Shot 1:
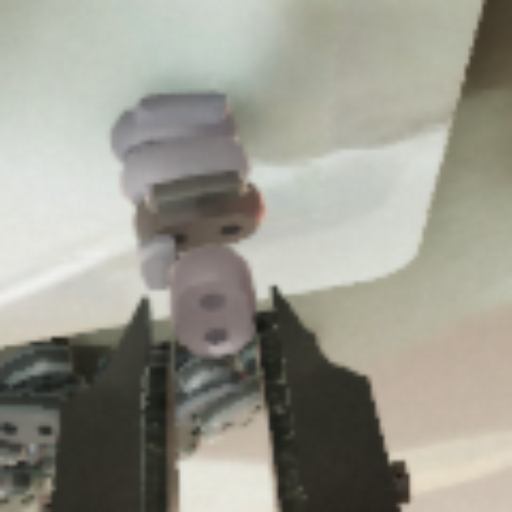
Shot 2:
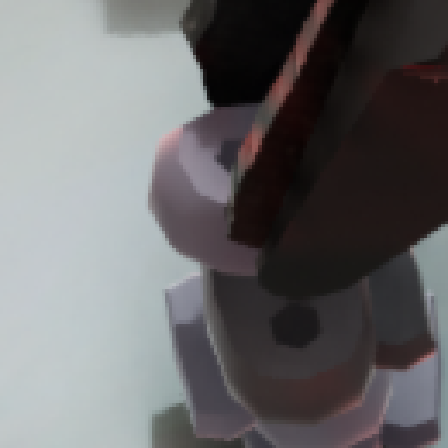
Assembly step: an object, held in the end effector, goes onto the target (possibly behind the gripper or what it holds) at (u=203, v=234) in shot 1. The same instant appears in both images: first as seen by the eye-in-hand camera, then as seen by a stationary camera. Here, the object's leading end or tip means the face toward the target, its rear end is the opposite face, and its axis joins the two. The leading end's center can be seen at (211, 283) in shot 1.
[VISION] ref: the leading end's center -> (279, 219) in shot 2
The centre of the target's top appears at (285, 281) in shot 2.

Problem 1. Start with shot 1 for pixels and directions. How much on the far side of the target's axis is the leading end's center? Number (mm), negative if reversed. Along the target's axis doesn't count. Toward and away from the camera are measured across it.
0
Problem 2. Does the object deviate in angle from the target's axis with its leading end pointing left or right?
right
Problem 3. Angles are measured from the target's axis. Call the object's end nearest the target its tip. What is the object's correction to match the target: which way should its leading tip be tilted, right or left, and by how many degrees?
Left, 5.1 degrees
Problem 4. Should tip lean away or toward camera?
toward
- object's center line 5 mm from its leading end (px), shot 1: (213, 308)
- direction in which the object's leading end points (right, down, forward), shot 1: [-0.08, -0.66, 0.74]
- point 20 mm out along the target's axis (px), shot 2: (273, 138)
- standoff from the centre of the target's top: 9 mm
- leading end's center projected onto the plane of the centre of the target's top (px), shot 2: (284, 279)
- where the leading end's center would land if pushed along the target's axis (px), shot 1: (202, 235)
